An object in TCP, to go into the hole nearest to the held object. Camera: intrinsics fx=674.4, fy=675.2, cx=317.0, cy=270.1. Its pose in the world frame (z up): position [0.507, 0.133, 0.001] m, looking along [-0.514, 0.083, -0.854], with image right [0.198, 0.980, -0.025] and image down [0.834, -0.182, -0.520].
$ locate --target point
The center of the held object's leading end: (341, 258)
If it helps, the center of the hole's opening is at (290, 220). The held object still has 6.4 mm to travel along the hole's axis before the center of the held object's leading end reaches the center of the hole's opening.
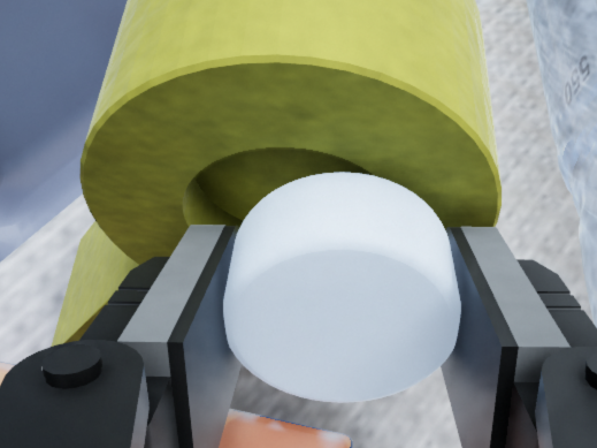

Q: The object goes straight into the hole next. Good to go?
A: Not yet. Tilt the object's rear end 17° further from the camera, pivoting on its leading end. Shift the object 7.9 mm to the left. Then slide it straight in.
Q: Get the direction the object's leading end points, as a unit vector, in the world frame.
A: [-0.93, 0.21, -0.29]
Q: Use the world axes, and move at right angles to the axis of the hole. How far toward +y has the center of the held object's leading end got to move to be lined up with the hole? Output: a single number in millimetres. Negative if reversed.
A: -7.7
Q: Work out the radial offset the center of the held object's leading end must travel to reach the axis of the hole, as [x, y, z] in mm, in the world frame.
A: [-1.9, -7.7, 0.5]
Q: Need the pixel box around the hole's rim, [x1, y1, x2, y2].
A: [182, 147, 398, 275]
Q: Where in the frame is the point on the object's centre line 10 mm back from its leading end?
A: (341, 306)
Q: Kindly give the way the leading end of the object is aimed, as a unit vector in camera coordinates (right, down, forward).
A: [0.03, -0.67, 0.74]
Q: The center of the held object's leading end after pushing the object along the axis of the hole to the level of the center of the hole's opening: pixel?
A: (342, 223)
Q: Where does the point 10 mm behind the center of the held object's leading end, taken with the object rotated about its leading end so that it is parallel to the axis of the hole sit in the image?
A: (339, 318)
